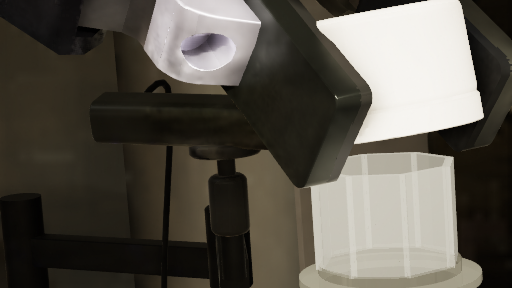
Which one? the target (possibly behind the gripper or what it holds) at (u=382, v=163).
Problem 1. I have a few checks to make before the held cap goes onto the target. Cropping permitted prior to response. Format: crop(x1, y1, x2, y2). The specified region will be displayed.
crop(242, 0, 512, 270)
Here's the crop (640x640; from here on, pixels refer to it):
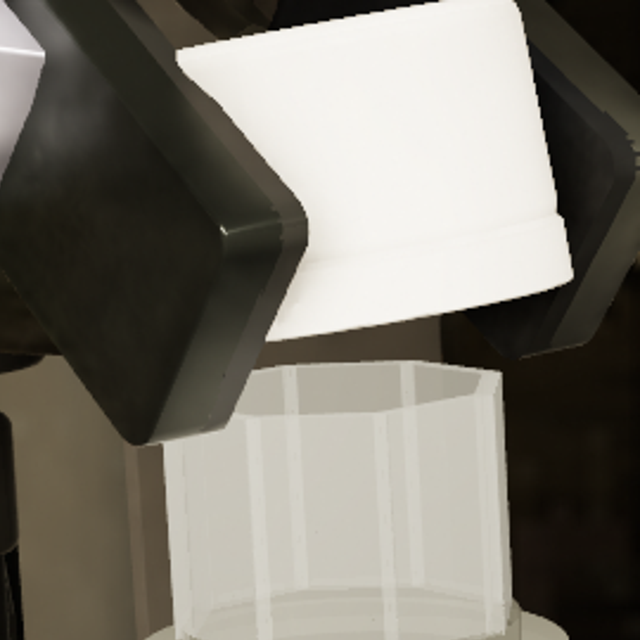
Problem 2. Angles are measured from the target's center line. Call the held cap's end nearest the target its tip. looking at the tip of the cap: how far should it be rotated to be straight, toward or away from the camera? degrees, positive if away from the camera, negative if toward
+6°
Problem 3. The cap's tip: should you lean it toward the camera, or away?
away
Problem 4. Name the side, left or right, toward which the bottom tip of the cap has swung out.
right
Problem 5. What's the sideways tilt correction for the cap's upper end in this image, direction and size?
Right, 7°
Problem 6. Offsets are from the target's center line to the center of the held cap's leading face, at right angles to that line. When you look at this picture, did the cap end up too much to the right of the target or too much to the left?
right
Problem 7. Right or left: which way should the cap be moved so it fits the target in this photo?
left
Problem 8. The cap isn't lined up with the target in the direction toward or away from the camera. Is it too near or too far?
Too near
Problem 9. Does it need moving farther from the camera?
Yes.
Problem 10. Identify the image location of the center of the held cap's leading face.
(360, 316)
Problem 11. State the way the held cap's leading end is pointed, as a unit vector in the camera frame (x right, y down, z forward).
[0.17, 0.98, 0.04]
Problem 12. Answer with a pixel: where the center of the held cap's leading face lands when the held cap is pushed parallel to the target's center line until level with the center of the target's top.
(364, 391)
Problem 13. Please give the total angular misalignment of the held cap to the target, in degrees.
9
